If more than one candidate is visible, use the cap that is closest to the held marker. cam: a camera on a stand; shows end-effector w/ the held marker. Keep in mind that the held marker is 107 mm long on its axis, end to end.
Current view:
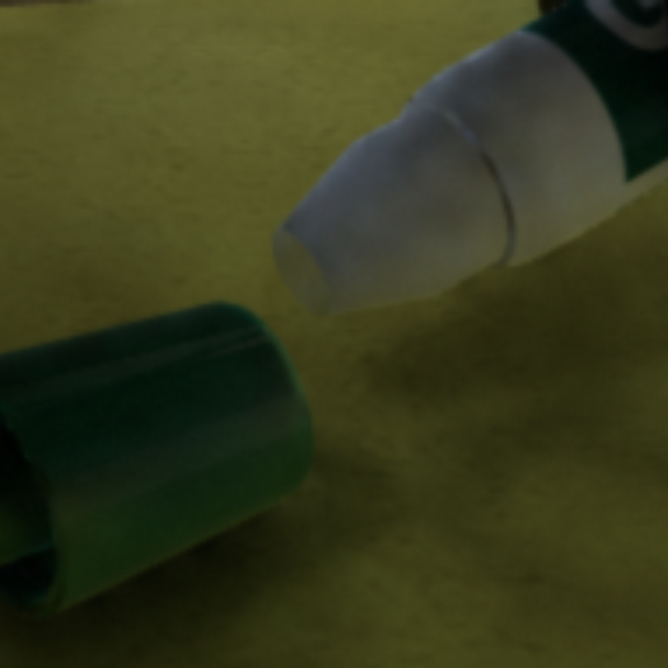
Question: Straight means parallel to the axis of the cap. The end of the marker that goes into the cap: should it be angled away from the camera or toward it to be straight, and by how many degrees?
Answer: Toward the camera, 8°
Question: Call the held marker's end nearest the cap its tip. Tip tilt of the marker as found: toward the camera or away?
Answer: As found, the tip is tilted 8° away from the camera.
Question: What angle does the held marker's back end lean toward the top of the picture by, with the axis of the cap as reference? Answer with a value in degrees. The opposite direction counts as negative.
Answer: 10
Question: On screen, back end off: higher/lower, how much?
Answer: Higher, 10°
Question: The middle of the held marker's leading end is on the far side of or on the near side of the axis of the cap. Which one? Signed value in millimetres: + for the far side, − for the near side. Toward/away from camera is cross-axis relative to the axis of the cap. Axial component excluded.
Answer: 6.8
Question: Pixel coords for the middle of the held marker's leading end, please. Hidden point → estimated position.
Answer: (301, 273)
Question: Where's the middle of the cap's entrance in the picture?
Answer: (254, 399)
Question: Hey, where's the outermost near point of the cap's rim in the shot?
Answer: (299, 385)
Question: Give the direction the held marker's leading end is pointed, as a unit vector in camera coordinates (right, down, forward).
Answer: [-0.74, 0.52, -0.43]
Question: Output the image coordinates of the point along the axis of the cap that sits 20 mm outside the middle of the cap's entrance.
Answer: (455, 325)
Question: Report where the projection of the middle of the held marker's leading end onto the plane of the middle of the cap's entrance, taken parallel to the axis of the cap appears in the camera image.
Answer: (178, 314)
